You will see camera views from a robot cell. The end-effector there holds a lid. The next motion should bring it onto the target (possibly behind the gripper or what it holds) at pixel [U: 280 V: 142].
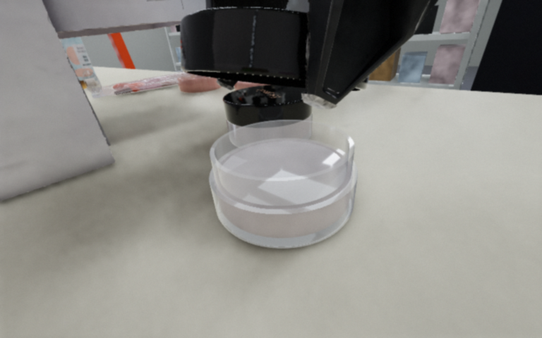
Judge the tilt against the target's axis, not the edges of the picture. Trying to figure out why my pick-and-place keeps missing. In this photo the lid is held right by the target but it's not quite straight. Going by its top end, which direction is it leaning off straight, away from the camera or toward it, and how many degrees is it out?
Away from the camera, 12°
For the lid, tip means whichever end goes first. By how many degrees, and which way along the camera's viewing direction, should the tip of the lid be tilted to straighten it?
12° away from the camera
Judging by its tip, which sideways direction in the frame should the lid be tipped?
Right
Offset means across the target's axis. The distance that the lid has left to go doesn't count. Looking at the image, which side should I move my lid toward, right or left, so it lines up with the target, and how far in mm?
Right, 1.1 mm
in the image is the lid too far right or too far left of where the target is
too far left
